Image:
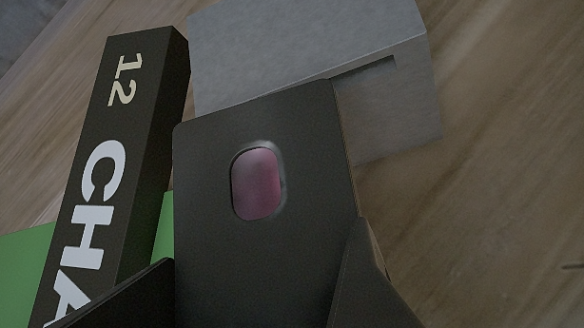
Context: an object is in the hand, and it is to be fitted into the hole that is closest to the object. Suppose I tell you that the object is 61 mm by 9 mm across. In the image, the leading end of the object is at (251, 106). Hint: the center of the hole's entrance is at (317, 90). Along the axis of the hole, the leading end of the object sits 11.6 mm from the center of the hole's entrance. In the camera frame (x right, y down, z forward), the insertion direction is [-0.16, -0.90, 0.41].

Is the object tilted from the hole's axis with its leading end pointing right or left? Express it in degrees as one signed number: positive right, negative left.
3

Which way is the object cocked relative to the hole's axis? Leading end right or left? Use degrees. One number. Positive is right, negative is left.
3

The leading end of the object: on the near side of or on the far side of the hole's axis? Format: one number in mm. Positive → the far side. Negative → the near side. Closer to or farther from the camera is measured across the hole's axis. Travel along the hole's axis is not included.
-16.8

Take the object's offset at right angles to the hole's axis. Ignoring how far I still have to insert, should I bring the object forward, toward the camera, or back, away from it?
I should bring it back.

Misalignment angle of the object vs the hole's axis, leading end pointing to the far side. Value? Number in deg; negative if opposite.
0

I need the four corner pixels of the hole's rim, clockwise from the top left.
(241, 110), (393, 54), (397, 69), (253, 121)

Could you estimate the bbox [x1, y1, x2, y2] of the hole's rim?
[241, 54, 397, 121]

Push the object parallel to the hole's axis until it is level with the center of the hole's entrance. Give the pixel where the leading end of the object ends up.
(247, 80)
